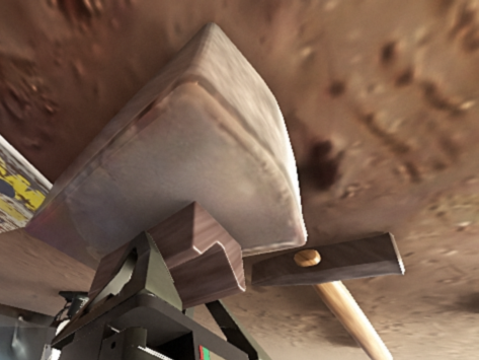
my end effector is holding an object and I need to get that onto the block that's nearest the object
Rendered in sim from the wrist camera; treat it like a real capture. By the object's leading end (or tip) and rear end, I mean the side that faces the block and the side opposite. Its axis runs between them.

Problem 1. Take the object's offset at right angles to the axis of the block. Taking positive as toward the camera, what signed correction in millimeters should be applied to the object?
-13 mm

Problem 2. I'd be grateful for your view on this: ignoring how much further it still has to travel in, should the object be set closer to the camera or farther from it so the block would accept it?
farther

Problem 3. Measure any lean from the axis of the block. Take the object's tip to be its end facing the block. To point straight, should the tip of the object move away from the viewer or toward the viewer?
toward

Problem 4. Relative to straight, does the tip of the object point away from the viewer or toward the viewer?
away

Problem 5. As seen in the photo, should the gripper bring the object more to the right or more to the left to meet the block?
It should bring it more to the left.

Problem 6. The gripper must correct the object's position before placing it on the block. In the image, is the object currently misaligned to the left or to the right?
To the right

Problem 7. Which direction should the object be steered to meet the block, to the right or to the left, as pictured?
It should be steered to the left.

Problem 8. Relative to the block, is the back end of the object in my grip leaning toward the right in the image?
Yes

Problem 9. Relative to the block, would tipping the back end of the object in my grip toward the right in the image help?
No
